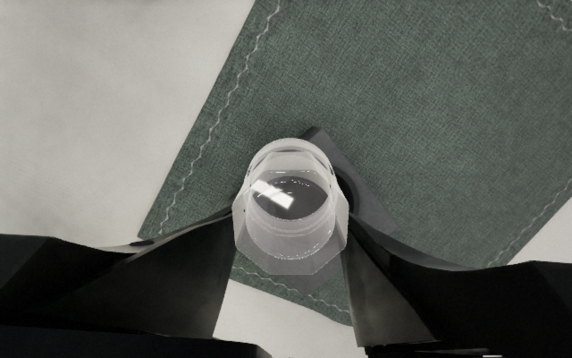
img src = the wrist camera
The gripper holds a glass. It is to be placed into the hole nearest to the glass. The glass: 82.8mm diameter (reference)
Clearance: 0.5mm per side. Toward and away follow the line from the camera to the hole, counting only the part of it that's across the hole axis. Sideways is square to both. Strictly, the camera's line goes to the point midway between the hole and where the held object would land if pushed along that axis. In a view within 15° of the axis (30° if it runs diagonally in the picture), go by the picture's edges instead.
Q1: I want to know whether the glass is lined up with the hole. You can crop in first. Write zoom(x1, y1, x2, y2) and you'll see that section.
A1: zoom(190, 30, 420, 260)
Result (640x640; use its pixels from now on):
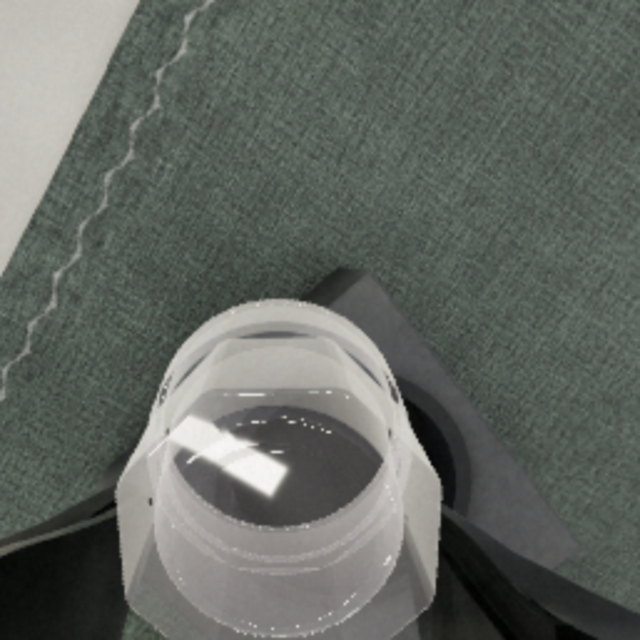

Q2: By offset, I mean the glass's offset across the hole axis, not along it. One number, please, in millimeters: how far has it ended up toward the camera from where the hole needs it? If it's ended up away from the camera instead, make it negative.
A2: +38 mm

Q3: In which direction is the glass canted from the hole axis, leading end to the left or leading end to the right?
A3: Right

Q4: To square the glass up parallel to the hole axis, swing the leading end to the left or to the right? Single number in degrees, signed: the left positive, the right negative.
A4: 5

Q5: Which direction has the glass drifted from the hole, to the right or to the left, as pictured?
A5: It has drifted to the left.

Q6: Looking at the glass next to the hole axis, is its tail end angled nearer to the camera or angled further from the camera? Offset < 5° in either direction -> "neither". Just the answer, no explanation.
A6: neither

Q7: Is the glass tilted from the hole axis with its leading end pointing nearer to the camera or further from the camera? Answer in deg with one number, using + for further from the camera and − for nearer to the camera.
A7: 3
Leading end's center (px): x=278, y=421
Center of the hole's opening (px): x=345, y=495
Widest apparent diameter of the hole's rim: 227 px
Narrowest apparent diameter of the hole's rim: 206 px
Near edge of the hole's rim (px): x=301, y=395
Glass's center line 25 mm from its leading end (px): x=278, y=443
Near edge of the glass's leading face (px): x=228, y=309
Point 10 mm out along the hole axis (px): x=351, y=507
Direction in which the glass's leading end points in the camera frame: [0.02, -0.26, 0.97]
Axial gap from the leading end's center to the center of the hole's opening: 5 mm
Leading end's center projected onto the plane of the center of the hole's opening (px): x=276, y=417
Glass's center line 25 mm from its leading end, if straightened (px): x=286, y=444
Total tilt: 5°
